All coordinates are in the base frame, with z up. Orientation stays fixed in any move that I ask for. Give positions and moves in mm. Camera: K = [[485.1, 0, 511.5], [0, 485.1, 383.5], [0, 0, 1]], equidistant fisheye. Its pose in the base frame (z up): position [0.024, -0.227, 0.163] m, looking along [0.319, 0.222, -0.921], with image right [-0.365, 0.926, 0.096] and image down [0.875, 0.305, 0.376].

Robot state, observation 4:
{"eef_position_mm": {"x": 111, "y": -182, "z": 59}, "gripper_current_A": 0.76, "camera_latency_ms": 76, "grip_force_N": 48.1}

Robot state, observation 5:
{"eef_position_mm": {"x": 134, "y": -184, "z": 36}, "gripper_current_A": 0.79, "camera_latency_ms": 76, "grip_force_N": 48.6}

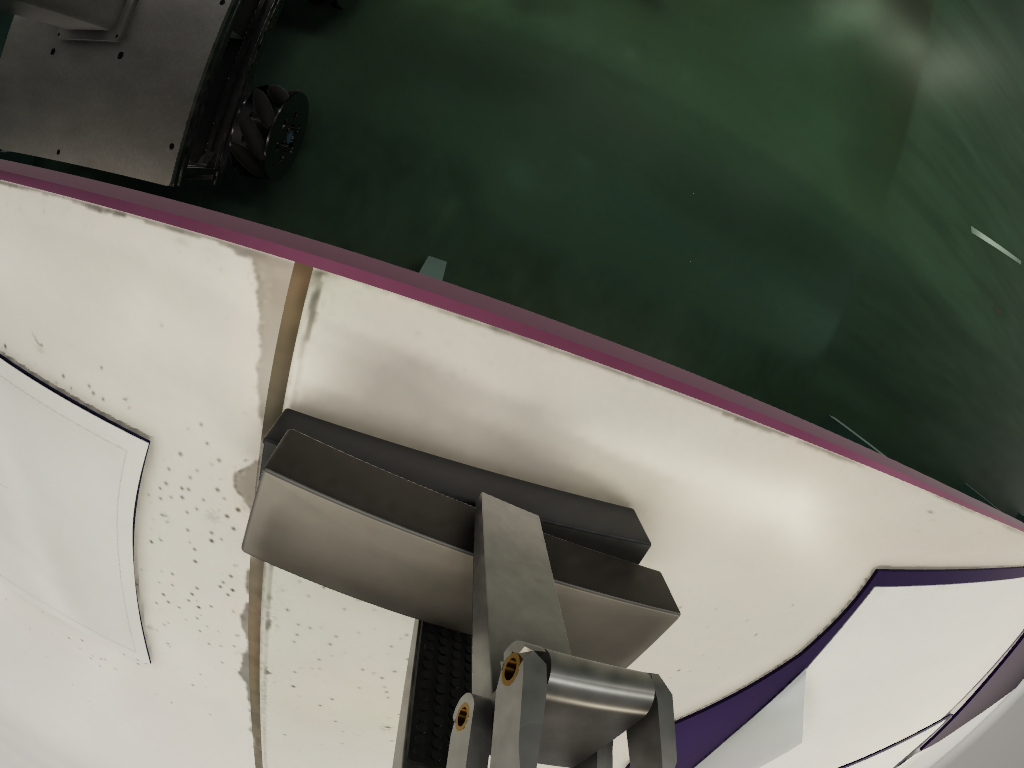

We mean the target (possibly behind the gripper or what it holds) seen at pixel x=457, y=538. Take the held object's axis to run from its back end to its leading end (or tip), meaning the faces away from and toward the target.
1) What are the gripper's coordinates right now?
{"x": 134, "y": -184, "z": 36}
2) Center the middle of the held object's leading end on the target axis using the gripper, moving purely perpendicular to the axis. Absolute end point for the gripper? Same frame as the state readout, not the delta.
{"x": 135, "y": -190, "z": 36}
